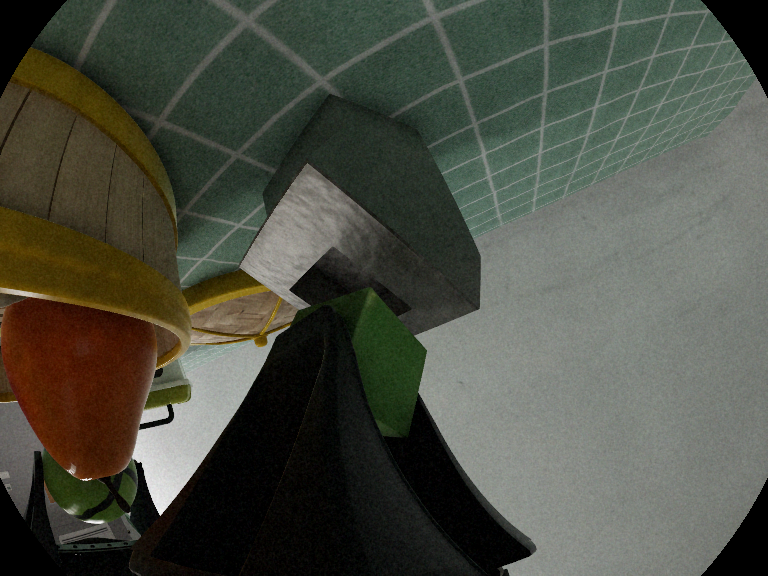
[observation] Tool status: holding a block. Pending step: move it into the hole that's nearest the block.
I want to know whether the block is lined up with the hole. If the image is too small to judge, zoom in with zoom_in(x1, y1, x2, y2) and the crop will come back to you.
zoom_in(220, 130, 520, 430)
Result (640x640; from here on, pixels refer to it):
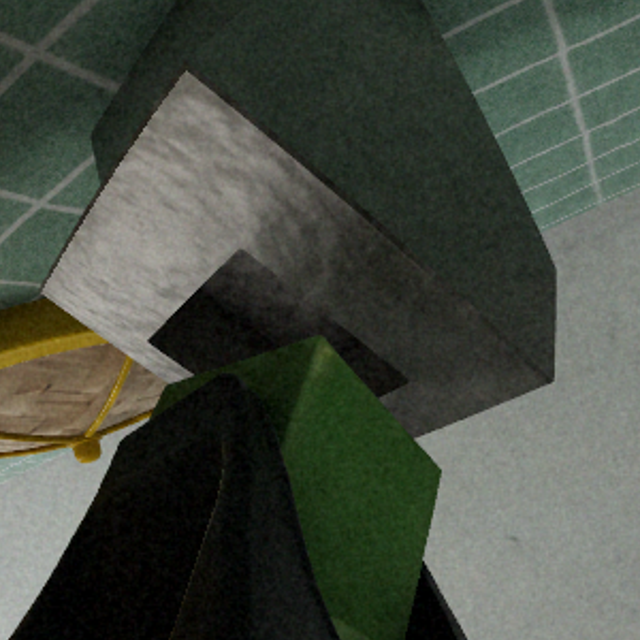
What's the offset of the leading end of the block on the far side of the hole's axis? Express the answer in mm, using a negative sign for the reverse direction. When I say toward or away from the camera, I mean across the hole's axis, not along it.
-6
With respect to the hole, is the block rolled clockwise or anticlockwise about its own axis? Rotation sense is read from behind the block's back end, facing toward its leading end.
clockwise
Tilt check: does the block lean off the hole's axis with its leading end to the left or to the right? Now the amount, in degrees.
right, 1°
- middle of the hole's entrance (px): [268, 359]
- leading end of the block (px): [301, 425]
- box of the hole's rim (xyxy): [144, 247, 413, 439]
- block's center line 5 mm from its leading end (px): [292, 450]
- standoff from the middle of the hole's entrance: 14 mm
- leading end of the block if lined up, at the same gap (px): [242, 423]
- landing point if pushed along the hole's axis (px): [325, 358]
